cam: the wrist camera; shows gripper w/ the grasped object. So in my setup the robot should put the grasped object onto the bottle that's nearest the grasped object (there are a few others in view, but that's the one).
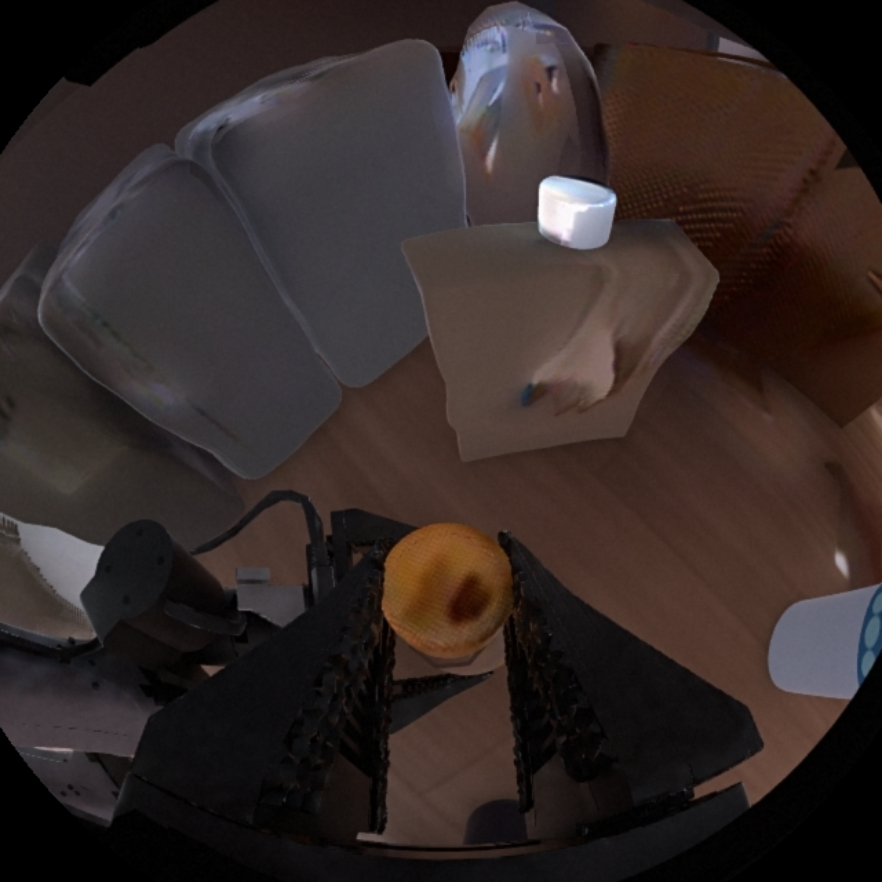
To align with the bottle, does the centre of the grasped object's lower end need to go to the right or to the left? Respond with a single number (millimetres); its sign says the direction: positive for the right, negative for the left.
-1.5
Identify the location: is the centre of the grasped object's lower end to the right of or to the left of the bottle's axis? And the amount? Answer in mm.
1.5 mm right
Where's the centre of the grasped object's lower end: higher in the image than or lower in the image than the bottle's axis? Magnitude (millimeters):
8.5 mm higher
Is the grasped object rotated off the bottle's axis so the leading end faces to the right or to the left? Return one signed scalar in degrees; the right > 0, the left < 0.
-6
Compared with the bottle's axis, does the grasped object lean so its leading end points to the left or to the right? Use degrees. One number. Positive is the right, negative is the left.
-6
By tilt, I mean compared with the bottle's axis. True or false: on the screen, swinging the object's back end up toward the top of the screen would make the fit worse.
True
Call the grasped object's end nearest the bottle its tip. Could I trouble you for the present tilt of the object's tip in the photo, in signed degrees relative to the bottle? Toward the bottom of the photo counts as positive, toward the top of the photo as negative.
+14°
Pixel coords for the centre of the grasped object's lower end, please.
(448, 601)
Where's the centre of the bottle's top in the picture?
(447, 628)
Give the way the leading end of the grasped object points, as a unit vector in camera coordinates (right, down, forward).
[0.04, 0.62, 0.79]
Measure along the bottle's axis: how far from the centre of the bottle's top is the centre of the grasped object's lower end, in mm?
Hard to tell when looking along the axis: about 1 to 14 mm. A side view would help.
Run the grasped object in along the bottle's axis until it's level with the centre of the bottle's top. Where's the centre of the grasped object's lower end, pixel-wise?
(452, 601)
